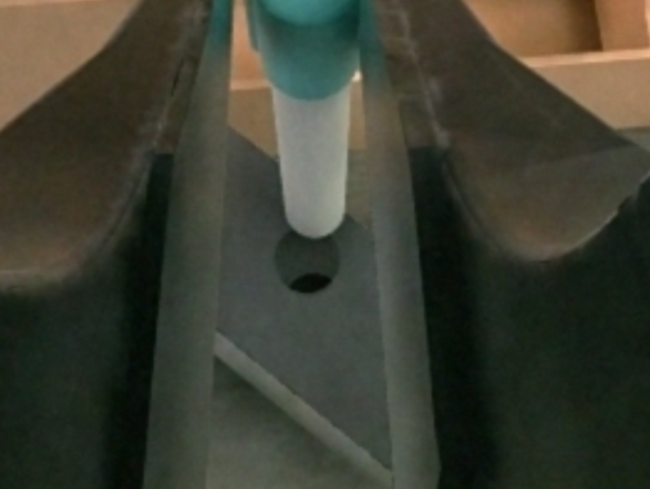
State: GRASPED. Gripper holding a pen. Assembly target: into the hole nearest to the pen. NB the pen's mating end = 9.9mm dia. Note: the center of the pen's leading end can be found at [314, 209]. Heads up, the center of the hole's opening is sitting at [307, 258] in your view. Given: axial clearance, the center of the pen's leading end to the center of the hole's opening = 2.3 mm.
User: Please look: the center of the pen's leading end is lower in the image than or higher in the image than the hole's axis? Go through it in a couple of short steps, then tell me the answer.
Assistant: Lower end at [314, 209], hole at [307, 258]
Gap along the axis ≈ 2.3 mm
Pushed straight in, it lands at [315, 212]
Its miss has a component of 46.4 px up in the image
Scale that way ≈ 5.93 px/mm
Offset = 46.4 / 5.93 = 7.8 mm
Answer: Higher
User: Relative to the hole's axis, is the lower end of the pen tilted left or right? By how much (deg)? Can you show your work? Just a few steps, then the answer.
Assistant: Lower end at [314, 209]
50 mm back along its center line: [312, 126]
If it were straight, that would be at [305, 117]
The difference has a component of 6.7 px right
At about 7.25 px/mm, that's 6.7 / 7.25 = 0.9 mm
Its top leans asin(0.9 / 50) = 1° that way, so its lower end points left
Answer: 1° left
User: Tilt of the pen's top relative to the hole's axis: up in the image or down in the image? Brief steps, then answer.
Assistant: Lower end at [314, 209]
50 mm back along its center line: [312, 126]
If it were straight, that would be at [305, 117]
The difference has a component of 9.4 px down in the image
At about 7.02 px/mm, that's 9.4 / 7.02 = 1.3 mm
Its top leans asin(1.3 / 50) = 1° that way, so its lower end points up in the image
Answer: Down
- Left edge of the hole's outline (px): [273, 259]
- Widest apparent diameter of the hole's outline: 68 px
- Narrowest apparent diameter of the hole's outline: 66 px
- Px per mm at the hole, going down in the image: 6.0
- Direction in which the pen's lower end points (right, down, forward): [0.00, 0.44, 0.90]
